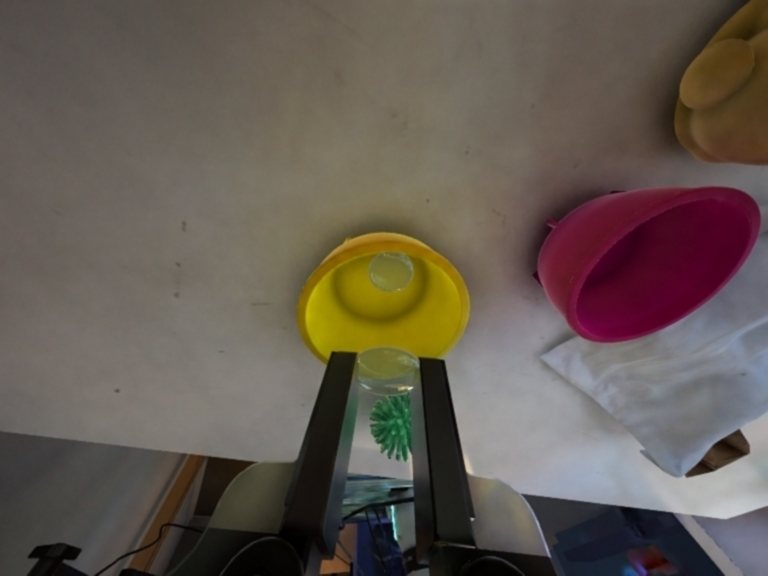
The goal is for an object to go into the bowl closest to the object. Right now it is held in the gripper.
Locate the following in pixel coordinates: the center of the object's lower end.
(387, 362)
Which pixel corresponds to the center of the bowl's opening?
(385, 324)
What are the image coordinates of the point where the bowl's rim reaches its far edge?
(391, 374)
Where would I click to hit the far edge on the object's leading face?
(390, 379)
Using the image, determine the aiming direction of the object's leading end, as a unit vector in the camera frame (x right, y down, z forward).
[0.06, -0.66, 0.75]
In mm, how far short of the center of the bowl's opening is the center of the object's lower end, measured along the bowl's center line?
15 mm
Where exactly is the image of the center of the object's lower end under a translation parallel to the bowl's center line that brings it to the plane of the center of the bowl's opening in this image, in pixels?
(383, 328)
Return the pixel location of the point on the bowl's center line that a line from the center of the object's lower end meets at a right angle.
(389, 357)
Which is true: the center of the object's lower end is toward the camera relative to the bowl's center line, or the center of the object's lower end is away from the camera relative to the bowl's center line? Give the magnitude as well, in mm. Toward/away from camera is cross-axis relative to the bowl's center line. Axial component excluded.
2 mm away
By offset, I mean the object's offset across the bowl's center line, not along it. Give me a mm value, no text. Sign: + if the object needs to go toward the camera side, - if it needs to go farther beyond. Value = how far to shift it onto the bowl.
2
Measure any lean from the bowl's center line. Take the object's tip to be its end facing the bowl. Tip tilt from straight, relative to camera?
10° toward the camera.
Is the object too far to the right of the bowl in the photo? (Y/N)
N
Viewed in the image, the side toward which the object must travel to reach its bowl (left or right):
Right
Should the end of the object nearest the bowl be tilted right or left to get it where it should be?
left
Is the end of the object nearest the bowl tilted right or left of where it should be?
right
